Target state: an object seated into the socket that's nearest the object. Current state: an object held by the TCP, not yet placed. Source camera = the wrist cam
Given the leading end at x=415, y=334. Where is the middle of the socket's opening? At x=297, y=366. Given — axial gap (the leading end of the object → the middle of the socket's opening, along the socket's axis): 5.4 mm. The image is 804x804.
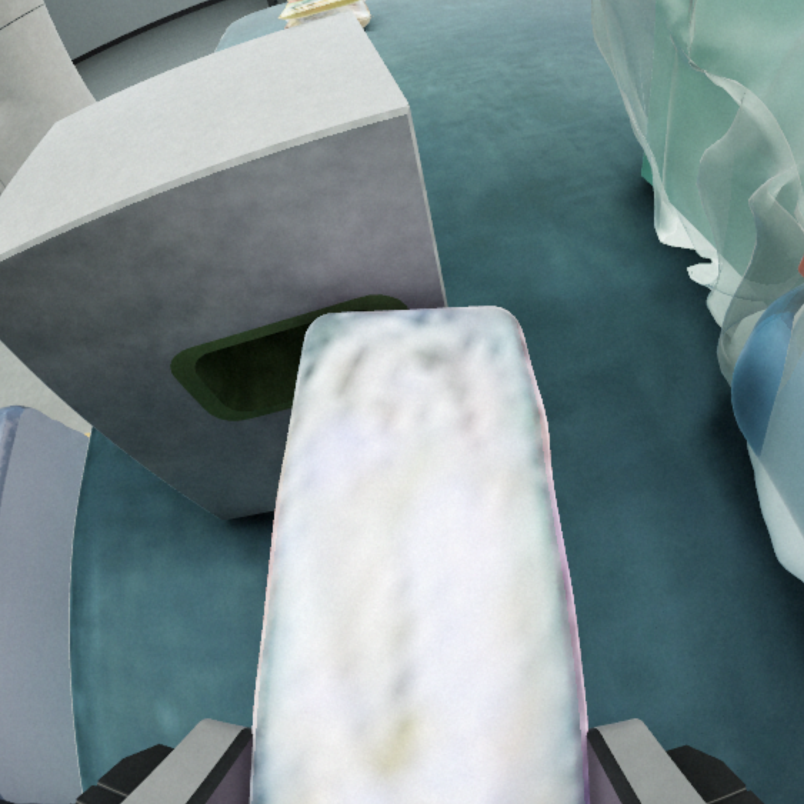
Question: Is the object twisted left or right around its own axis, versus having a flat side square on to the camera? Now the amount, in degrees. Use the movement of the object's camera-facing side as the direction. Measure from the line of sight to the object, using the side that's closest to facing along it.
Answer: left, 2°
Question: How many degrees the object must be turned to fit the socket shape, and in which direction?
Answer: 7° counterclockwise
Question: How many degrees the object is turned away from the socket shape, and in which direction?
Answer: 7° clockwise
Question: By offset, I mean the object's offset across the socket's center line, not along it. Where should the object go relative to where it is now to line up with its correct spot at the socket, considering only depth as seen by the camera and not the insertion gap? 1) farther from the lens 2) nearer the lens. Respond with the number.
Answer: 1
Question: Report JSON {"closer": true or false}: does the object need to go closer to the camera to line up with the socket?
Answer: {"closer": false}
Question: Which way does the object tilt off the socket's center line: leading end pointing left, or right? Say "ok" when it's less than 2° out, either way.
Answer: right
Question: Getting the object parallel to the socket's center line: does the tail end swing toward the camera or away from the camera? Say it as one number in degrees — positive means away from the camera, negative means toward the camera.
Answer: -1
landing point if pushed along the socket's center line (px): x=408, y=312
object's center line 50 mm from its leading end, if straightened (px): x=513, y=628
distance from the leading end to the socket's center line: 24.0 mm
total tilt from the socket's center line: 13°
